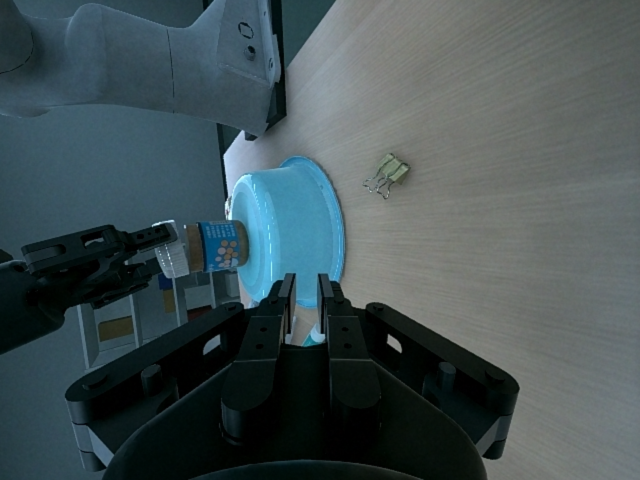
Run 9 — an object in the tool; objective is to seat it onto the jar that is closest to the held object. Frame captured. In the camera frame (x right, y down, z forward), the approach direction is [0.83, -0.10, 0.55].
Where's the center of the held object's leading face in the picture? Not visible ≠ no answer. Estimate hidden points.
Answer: (181, 247)
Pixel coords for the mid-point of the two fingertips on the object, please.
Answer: (177, 245)
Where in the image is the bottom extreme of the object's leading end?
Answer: (189, 273)
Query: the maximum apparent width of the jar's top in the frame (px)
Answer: 48 px
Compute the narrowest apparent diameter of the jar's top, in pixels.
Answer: 4 px
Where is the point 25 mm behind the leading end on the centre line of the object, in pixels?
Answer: (158, 252)
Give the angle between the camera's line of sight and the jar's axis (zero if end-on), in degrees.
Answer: 86°
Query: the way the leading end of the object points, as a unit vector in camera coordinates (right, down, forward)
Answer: [0.81, -0.24, 0.54]
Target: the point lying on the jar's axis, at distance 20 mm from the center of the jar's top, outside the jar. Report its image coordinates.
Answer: (169, 250)
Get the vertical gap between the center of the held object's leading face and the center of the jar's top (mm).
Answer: 6 mm
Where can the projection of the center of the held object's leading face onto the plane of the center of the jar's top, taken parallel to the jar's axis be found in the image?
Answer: (187, 246)
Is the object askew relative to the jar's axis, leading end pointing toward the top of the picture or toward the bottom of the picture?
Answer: up
